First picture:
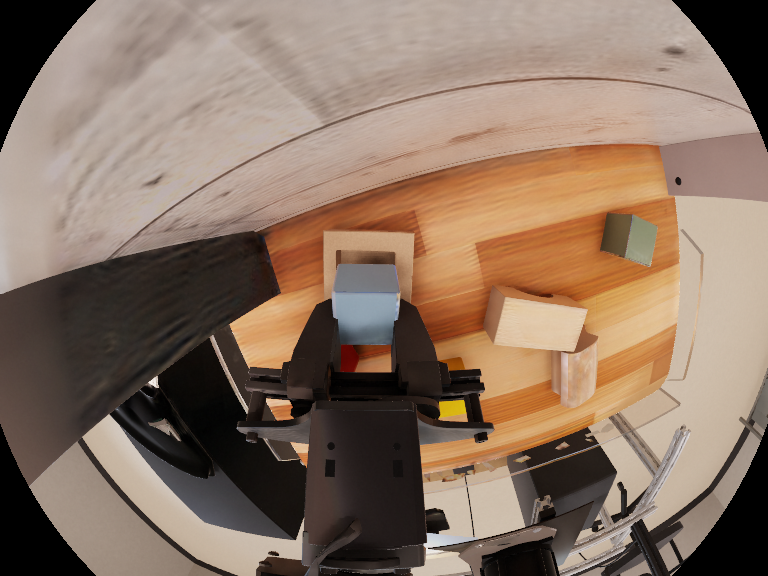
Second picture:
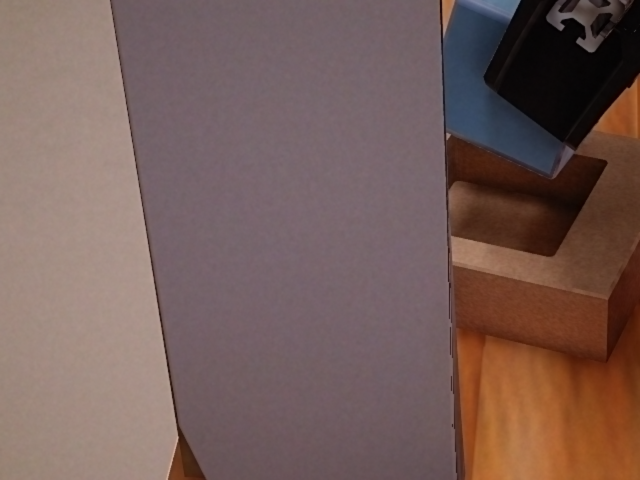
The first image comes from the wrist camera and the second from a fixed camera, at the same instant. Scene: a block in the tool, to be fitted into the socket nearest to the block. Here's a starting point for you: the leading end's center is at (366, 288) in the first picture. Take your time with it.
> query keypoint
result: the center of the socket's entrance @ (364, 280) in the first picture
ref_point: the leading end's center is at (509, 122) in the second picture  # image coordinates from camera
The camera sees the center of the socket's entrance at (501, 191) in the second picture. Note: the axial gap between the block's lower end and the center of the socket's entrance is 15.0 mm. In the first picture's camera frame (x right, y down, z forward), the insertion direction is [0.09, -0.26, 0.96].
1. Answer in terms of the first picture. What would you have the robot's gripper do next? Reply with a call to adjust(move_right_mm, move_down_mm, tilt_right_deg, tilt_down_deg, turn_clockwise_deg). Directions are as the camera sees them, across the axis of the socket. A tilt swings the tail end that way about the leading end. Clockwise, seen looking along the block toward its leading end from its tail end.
adjust(-3.2, -1.0, -8, -15, -1)
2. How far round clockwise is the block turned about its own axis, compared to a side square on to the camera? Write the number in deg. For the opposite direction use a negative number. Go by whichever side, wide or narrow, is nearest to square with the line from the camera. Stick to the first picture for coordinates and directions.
-0.1
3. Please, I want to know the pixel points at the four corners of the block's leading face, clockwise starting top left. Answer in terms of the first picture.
(337, 263), (395, 263), (392, 311), (339, 310)
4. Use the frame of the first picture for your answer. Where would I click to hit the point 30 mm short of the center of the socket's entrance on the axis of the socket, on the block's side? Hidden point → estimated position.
(355, 294)
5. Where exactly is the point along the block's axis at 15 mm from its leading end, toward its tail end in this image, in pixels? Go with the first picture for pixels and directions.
(366, 303)
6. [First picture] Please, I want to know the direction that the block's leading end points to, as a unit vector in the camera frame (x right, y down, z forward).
[-0.05, -0.50, 0.87]
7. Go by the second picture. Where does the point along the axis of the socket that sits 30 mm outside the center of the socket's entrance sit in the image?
(498, 67)
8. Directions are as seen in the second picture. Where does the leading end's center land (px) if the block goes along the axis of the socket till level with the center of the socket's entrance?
(510, 183)
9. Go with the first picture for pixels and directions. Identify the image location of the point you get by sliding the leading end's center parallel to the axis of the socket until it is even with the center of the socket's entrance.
(370, 281)
